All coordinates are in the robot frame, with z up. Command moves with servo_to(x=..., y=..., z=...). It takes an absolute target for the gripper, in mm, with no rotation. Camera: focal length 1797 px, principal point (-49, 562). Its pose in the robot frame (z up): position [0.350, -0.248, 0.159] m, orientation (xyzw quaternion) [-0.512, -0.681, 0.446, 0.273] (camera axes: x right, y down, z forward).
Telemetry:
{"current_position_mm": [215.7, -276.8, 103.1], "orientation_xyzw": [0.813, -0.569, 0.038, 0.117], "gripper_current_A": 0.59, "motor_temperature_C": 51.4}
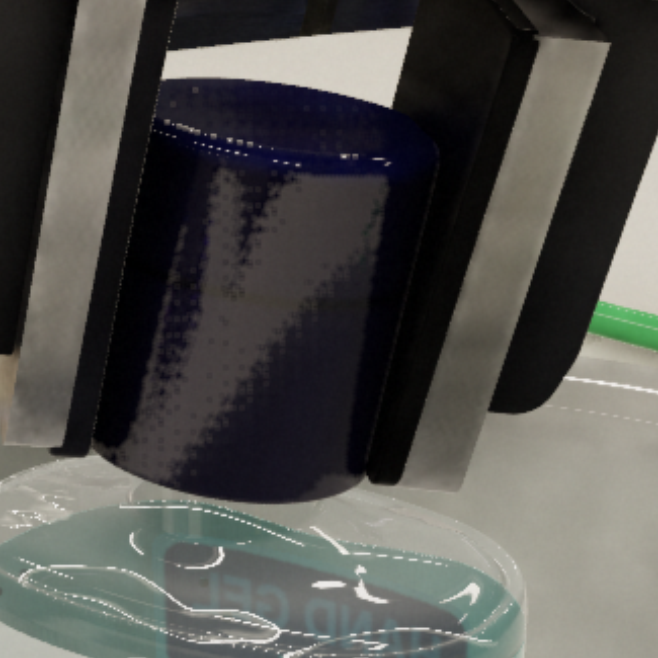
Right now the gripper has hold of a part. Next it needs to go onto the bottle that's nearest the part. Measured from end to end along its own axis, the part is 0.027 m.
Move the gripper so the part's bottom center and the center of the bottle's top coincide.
servo_to(x=216.2, y=-276.8, z=98.2)
